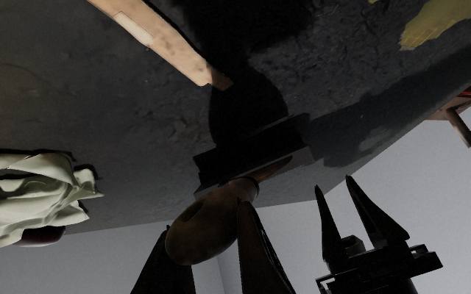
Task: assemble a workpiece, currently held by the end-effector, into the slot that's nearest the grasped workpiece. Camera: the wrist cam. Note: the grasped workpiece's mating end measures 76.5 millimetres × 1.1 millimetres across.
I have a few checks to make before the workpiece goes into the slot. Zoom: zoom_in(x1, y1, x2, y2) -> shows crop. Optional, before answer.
zoom_in(160, 94, 360, 294)
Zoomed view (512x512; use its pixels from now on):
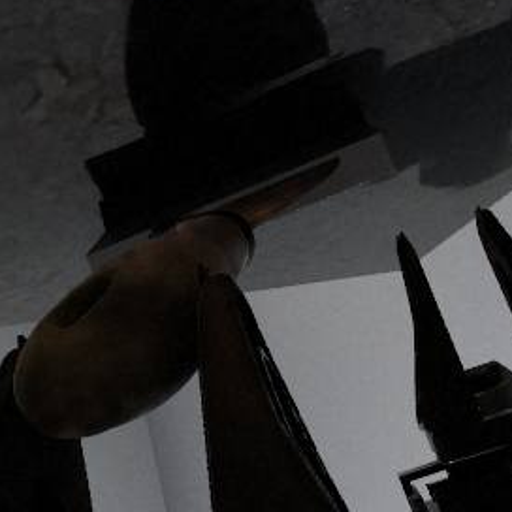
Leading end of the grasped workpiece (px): (244,201)
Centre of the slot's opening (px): (242,198)
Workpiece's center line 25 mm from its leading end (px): (236,211)
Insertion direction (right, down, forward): [0.07, -0.10, 0.99]
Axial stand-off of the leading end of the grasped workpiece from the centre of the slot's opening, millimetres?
Hard to tell from nearly end-on: probably 0 to 28 mm. A side view would help.
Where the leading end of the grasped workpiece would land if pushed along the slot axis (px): (244,199)
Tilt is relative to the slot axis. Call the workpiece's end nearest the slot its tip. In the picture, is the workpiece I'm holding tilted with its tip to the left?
No
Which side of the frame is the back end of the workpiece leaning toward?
Left
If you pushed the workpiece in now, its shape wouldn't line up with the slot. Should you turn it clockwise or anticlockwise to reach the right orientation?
Turn it clockwise.
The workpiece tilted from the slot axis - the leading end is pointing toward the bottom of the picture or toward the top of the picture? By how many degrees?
3 degrees down
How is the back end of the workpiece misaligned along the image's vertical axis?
Tilted up
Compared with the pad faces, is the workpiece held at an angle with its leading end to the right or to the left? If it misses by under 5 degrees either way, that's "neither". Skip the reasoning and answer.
neither
